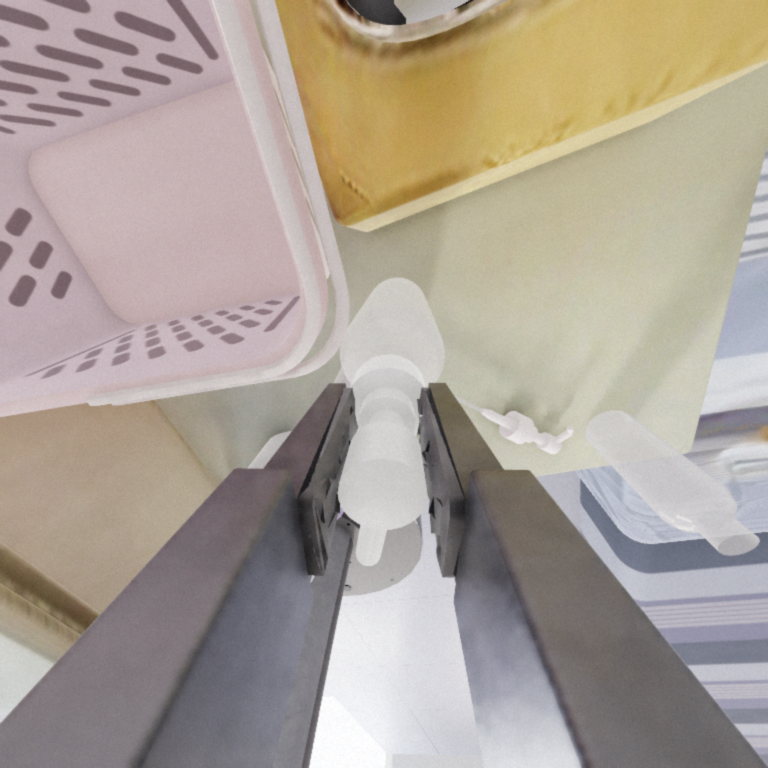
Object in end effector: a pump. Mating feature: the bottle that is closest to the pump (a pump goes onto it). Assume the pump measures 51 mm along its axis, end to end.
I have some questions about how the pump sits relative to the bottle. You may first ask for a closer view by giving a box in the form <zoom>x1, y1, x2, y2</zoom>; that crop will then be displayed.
<zoom>200, 250, 530, 580</zoom>
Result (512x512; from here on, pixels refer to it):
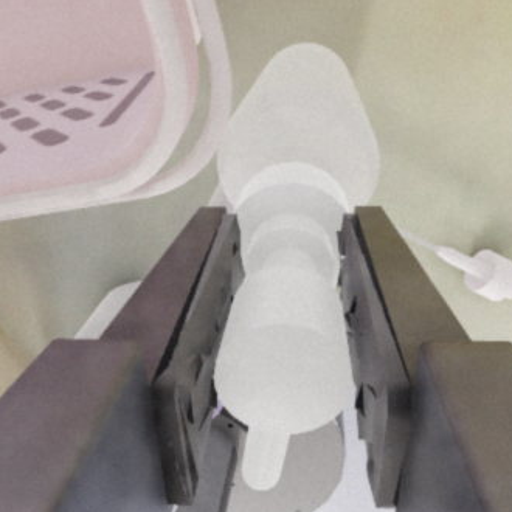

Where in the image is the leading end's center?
(292, 215)

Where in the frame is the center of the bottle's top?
(295, 185)

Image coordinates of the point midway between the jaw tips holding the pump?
(290, 251)

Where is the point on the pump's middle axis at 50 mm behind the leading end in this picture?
(278, 390)

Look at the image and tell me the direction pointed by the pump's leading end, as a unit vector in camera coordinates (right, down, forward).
[0.05, -0.38, 0.92]

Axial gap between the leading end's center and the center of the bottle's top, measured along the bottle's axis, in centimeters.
1.55 cm

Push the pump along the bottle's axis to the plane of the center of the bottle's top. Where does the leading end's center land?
(295, 187)

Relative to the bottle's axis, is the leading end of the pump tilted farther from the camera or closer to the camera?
farther

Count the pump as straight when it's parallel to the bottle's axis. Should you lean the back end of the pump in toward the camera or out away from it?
away

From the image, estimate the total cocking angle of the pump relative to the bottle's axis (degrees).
4°
